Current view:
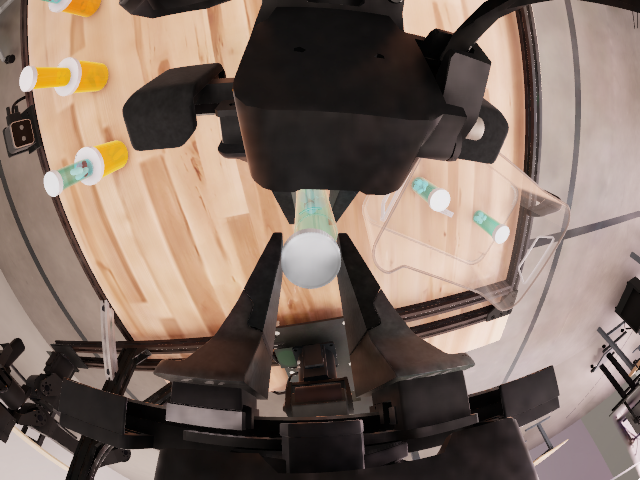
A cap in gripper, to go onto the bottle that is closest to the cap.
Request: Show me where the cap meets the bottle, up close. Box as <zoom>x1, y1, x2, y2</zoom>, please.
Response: <zoom>260, 200, 390, 330</zoom>
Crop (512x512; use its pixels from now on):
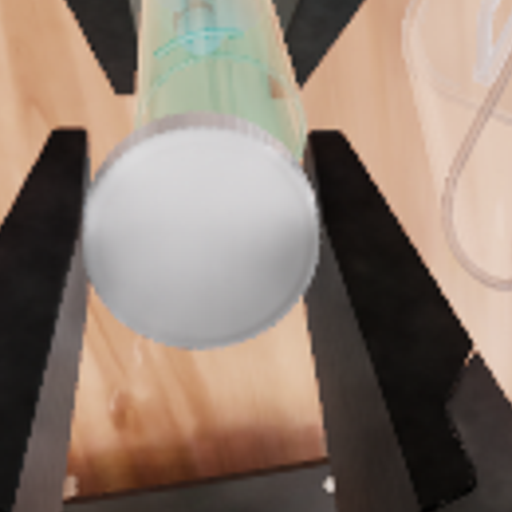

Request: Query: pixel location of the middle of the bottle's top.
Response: [220, 134]

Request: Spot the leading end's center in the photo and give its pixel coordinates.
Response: [199, 222]

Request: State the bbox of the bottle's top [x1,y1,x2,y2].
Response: [135, 54, 306, 209]

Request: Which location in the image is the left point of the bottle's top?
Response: [133, 144]

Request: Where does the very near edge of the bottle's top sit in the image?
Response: [212, 53]

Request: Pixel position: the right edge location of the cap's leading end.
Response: [314, 209]

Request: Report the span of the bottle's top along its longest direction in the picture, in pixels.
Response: 174 px

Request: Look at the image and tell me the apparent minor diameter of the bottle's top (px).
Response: 154 px

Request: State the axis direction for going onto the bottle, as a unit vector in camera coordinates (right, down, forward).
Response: [-0.07, -0.45, 0.89]

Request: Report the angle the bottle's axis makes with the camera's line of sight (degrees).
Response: 26.0°

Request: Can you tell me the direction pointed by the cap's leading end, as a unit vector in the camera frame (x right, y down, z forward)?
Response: [-0.06, -0.29, 0.96]

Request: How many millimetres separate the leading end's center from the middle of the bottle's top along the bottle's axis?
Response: 22.4 mm

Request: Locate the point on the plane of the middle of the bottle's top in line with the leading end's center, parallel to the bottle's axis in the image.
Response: [192, 136]

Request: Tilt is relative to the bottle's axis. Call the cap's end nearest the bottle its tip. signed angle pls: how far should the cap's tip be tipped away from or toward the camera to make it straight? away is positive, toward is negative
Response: -10.4°

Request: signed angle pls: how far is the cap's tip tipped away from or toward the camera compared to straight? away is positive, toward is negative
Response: +10.4°
